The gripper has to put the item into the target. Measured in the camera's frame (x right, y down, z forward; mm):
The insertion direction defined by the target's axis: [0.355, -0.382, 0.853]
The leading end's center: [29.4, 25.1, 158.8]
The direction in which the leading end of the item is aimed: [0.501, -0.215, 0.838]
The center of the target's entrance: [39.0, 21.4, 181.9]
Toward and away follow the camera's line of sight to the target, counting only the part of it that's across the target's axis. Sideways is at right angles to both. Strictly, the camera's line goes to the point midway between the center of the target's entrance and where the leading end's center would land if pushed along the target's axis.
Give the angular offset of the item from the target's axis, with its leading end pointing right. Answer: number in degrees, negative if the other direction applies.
11
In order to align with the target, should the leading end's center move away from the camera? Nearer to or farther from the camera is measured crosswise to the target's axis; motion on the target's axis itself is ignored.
yes
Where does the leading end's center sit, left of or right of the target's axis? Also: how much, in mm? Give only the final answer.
2 mm left
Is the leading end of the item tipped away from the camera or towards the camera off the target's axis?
away
